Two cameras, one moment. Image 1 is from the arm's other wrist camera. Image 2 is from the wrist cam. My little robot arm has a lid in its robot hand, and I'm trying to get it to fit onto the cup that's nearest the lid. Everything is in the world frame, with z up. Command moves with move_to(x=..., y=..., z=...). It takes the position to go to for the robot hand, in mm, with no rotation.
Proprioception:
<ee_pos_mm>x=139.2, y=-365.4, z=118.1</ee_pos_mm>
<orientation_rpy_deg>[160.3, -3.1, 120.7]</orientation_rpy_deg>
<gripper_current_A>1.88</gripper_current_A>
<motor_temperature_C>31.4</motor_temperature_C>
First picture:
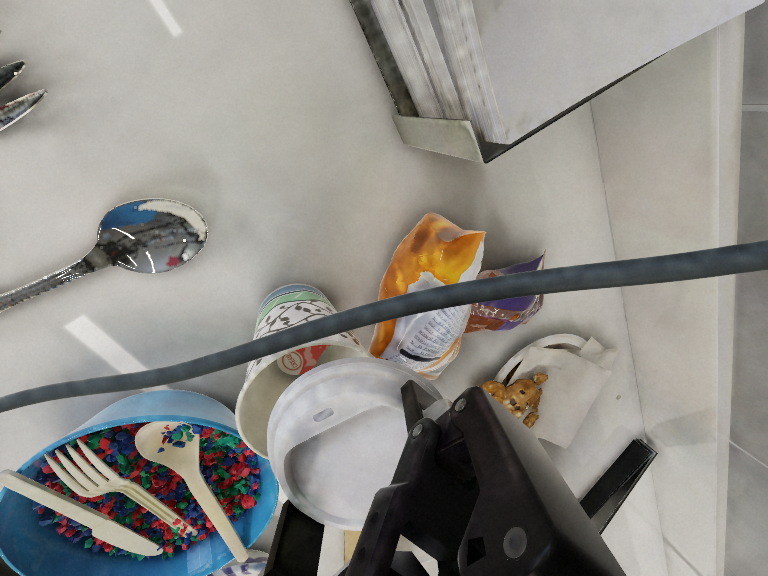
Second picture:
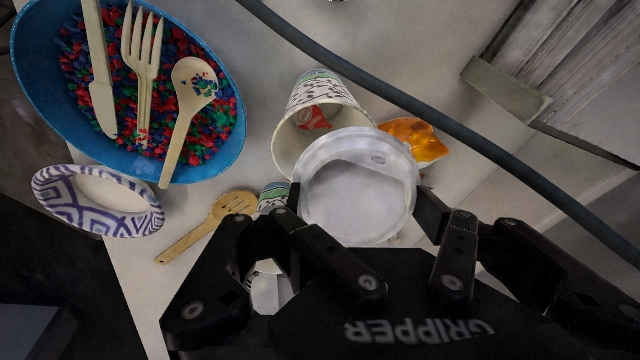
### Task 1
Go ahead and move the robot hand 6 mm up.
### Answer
move_to(x=139.2, y=-365.4, z=124.1)
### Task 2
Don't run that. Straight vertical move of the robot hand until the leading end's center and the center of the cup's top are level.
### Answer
move_to(x=139.2, y=-365.4, z=78.1)
